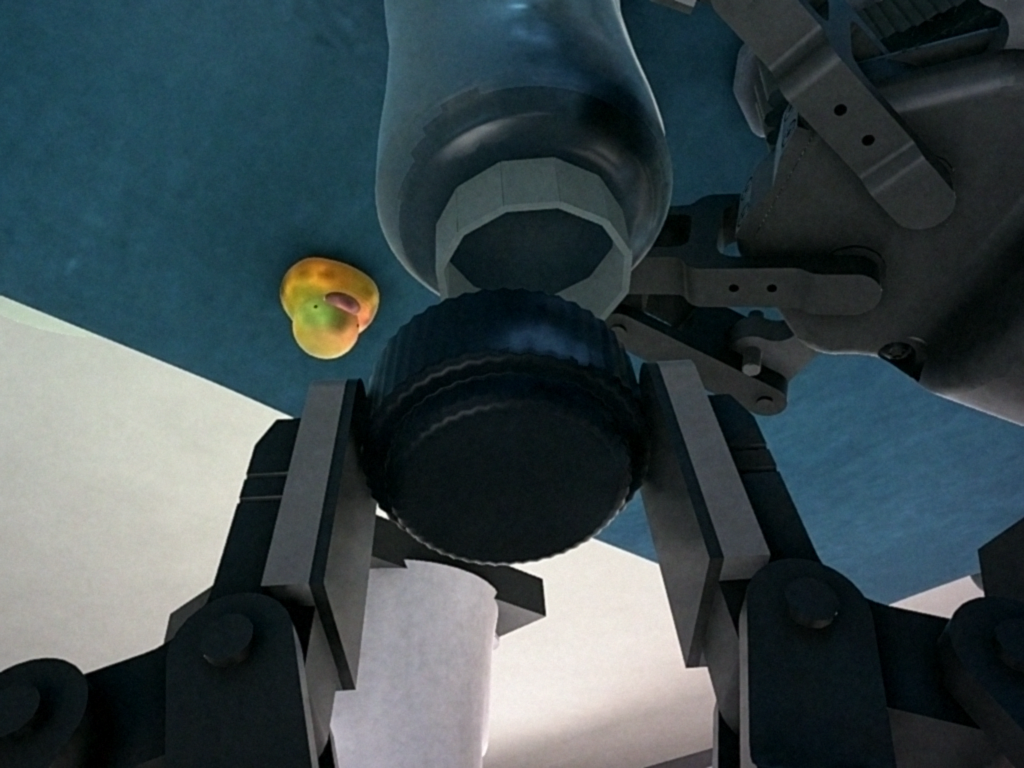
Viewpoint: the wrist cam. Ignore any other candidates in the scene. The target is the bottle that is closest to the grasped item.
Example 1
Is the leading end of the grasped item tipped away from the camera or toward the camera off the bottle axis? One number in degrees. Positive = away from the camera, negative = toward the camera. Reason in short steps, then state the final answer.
If it were straight, the grasped item would be seen about 52° from end-on
It's seen about 40° from end-on
Its tail end leans 52 - 40 = 12° toward the camera, so its leading end points away from the camera
Final answer: 12
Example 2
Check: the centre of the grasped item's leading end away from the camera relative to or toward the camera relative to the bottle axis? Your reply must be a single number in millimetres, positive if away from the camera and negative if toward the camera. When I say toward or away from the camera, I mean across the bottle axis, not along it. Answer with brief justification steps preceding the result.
Leading end at (502, 398), bottle at (533, 281)
Gap along the axis ≈ 27.4 mm
Pushed straight on, it lands at (494, 277)
Its miss has a component of 7.4 px toward the camera
Scale that way ≈ 4.05 px/mm
Offset = 7.4 / 4.05 = 1.8 mm
Final answer: -1.8
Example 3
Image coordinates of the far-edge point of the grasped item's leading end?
(513, 488)
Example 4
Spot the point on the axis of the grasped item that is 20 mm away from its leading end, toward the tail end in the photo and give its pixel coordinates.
(508, 492)
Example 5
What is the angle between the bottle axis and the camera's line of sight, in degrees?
44°
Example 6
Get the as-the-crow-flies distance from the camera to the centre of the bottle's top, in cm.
14.1 cm
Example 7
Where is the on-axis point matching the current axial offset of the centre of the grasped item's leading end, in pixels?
(547, 401)
